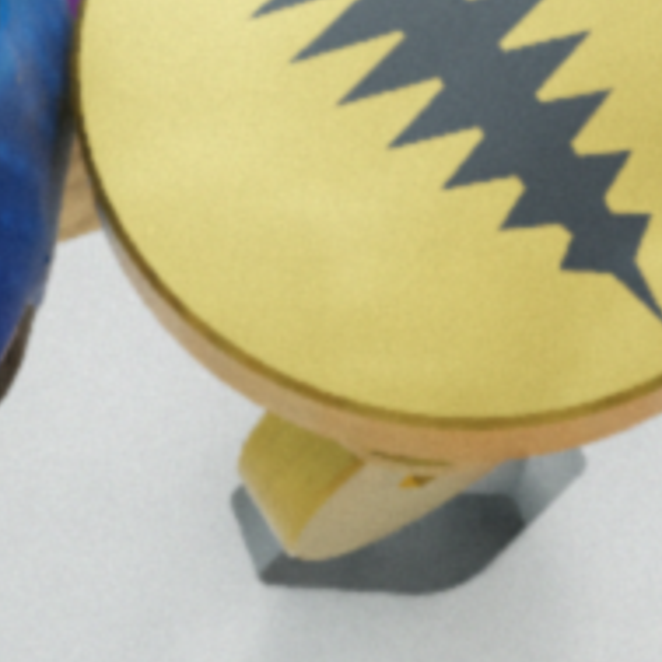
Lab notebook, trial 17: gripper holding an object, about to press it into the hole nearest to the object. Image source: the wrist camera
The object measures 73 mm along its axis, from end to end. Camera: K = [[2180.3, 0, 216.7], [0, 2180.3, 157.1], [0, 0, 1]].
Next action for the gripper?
It's lined up and straight, so slide it straight in.

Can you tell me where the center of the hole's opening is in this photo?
[408, 481]

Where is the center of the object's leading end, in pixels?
[411, 467]

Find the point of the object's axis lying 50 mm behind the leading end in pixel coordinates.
[440, 226]

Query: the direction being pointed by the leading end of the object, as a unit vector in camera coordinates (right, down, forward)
[0.05, 0.42, 0.91]

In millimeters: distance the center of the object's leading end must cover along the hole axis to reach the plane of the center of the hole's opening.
4 mm

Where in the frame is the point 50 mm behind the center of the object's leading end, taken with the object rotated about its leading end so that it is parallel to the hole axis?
[454, 224]

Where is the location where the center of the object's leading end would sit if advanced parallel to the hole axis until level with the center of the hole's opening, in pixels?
[408, 481]
